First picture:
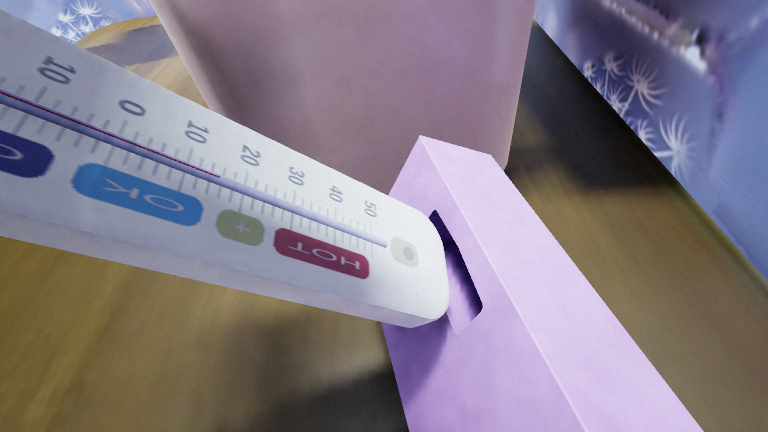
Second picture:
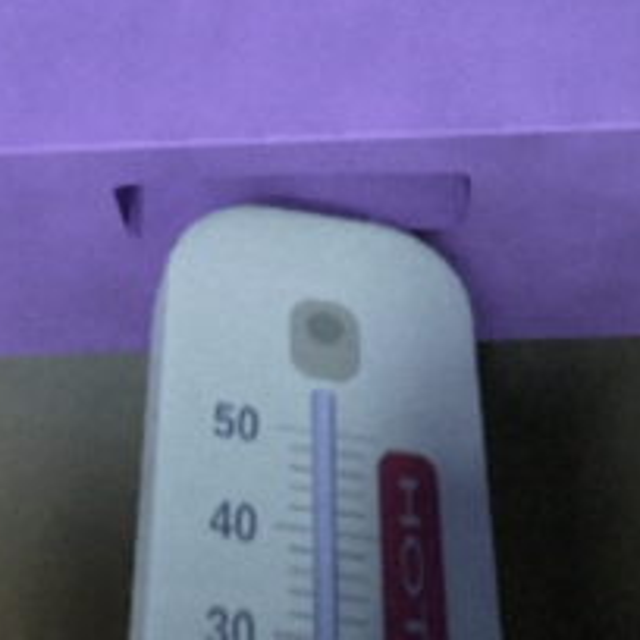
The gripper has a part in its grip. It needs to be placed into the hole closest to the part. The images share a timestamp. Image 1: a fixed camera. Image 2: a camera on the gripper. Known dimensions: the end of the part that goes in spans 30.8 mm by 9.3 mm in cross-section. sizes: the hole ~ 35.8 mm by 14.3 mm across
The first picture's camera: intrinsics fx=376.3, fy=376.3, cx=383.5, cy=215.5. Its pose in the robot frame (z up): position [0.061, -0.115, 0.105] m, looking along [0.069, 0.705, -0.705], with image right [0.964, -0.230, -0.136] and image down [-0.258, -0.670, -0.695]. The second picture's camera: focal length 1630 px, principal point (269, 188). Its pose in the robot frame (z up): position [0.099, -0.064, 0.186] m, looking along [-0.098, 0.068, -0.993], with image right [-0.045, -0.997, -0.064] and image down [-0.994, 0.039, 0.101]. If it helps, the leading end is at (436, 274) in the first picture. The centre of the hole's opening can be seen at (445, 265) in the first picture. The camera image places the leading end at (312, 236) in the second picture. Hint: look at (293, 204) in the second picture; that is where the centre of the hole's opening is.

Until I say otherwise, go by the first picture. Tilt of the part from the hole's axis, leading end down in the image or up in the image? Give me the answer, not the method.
Down

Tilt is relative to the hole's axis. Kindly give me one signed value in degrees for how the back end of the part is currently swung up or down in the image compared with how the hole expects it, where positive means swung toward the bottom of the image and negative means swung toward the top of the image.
-10°

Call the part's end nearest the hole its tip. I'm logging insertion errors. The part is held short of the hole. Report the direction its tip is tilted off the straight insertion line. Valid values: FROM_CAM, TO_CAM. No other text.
FROM_CAM

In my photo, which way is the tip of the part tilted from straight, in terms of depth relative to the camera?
Away from the camera

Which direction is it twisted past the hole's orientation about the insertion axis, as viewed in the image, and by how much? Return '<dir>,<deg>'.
clockwise,17

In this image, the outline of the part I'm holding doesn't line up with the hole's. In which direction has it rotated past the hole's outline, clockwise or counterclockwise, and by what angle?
Clockwise, 17°.

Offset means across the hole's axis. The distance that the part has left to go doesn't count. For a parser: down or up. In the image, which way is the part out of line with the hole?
down

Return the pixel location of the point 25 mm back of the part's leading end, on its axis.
(364, 248)

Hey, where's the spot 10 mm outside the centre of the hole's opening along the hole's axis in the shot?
(415, 262)

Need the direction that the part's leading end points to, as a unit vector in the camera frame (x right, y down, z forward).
[0.75, 0.33, 0.57]

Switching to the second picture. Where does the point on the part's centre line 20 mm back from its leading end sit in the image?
(313, 399)

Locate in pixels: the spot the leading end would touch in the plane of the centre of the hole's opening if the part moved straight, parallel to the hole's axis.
(311, 211)

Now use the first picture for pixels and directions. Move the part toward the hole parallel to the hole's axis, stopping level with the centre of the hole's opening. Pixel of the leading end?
(445, 274)
